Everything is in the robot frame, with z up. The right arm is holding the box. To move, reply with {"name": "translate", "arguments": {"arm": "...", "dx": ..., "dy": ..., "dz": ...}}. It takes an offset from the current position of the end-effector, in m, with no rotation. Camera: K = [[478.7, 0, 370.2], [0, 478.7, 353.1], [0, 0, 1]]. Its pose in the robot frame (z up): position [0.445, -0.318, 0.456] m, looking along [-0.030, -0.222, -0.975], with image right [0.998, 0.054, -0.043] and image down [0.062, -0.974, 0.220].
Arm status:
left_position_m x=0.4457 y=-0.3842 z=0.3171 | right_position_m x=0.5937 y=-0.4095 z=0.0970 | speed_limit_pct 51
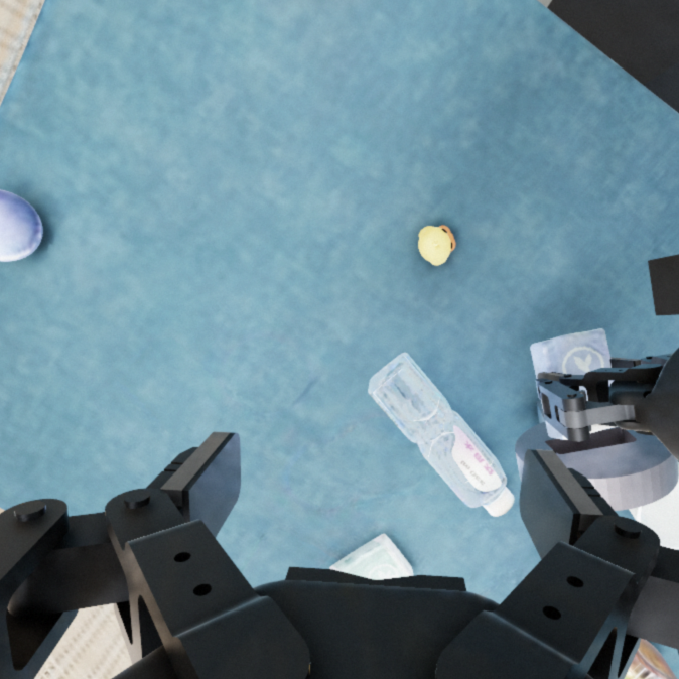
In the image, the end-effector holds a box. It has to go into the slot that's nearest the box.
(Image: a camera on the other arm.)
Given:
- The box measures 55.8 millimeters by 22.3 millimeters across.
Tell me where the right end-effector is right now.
x=0.5937 y=-0.4095 z=0.0970
